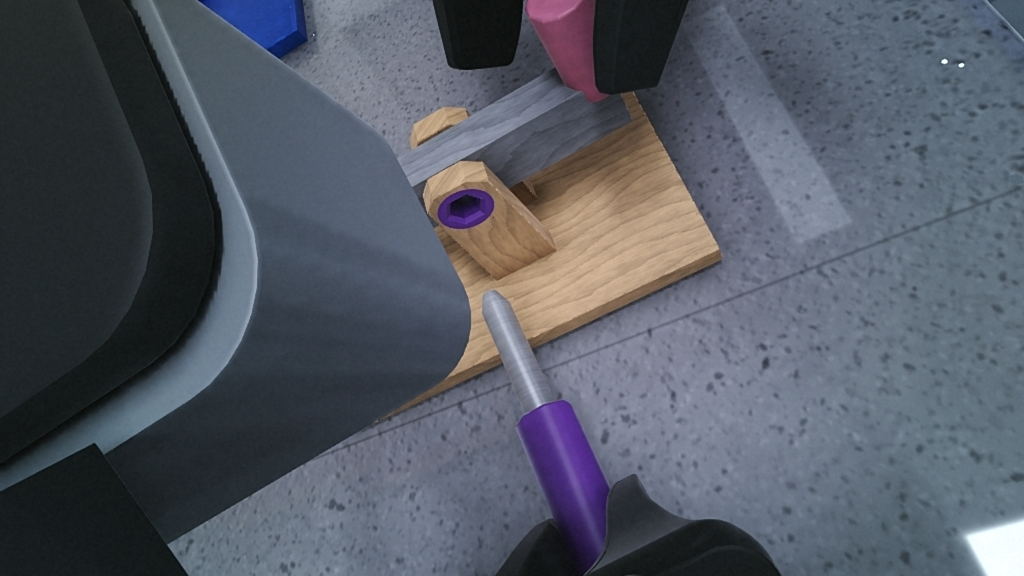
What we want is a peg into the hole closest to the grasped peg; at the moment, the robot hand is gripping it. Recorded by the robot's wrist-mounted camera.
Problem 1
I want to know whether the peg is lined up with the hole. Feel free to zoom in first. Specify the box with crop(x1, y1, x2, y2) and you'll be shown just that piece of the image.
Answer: crop(330, 170, 580, 420)
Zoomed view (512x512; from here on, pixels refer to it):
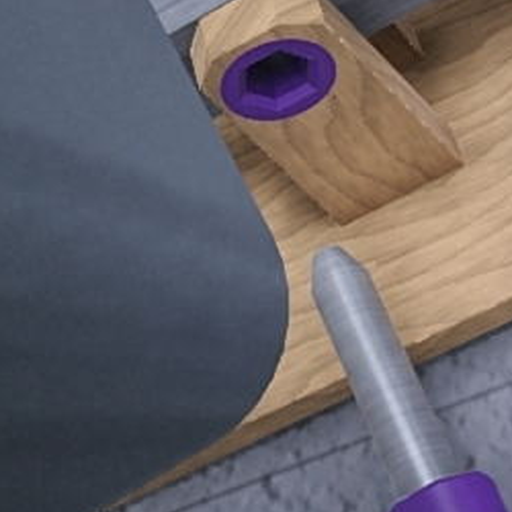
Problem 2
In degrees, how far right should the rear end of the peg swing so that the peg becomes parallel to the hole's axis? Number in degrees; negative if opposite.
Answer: -7
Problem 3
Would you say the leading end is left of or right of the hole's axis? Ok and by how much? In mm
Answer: Left, 0.3 mm
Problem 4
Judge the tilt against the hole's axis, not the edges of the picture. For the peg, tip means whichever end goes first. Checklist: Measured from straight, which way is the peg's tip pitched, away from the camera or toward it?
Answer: The tip is pitched 5° toward the camera.
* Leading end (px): (326, 252)
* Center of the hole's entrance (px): (278, 80)
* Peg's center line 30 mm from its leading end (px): (415, 453)
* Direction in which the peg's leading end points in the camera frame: [-0.38, -0.81, 0.46]
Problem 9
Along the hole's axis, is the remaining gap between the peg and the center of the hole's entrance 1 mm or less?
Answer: No
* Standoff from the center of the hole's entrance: 30.6 mm
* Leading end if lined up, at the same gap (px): (328, 251)
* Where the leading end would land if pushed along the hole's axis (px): (276, 81)
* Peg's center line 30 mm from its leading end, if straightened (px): (384, 455)
